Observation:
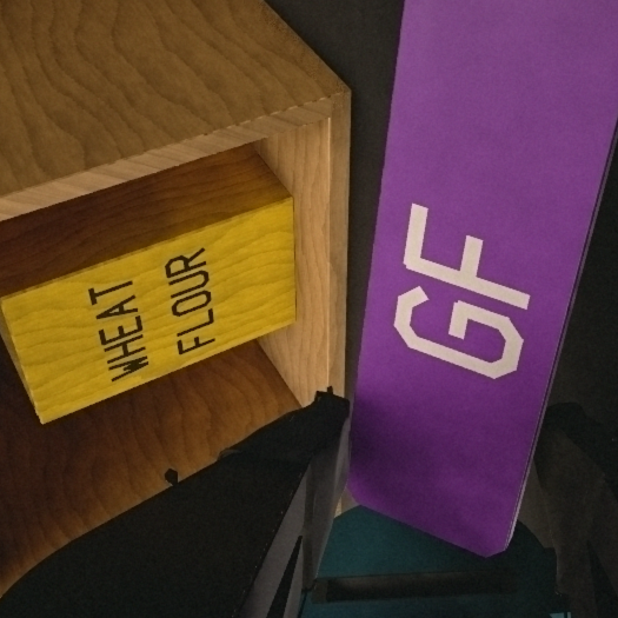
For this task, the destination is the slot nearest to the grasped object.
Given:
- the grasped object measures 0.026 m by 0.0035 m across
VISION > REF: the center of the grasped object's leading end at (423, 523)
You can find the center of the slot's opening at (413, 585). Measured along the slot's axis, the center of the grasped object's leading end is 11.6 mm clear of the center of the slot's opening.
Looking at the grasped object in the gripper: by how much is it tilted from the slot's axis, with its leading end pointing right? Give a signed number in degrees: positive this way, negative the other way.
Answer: -13
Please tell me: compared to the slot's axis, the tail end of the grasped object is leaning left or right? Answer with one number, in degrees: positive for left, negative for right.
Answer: -13
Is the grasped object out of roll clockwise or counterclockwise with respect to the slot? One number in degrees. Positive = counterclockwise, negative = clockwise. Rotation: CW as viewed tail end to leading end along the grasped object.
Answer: -22
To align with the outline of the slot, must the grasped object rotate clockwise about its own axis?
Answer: No
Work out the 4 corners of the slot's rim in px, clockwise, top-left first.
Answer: (328, 578), (500, 569), (502, 592), (325, 601)
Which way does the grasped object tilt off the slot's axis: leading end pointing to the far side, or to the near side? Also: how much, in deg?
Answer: 4° to the far side
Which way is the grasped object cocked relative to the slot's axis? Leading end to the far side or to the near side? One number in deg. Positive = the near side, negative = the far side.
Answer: -4
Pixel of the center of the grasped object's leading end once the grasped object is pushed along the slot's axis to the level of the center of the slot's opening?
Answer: (431, 578)
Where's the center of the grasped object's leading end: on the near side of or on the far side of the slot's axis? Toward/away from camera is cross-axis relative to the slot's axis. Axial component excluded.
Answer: Far side
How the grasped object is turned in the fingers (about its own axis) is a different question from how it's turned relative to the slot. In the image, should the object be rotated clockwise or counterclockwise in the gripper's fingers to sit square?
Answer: counterclockwise
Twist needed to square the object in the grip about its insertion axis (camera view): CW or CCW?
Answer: CCW
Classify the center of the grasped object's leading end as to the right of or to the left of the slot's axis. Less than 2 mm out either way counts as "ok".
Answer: Right
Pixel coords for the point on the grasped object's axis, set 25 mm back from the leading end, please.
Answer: (448, 393)
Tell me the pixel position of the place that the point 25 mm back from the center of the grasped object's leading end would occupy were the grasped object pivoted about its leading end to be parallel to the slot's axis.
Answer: (404, 387)
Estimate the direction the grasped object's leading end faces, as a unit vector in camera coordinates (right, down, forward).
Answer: [-0.13, 0.83, 0.54]
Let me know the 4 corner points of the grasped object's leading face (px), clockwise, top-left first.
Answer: (358, 486), (501, 546), (493, 562), (348, 500)
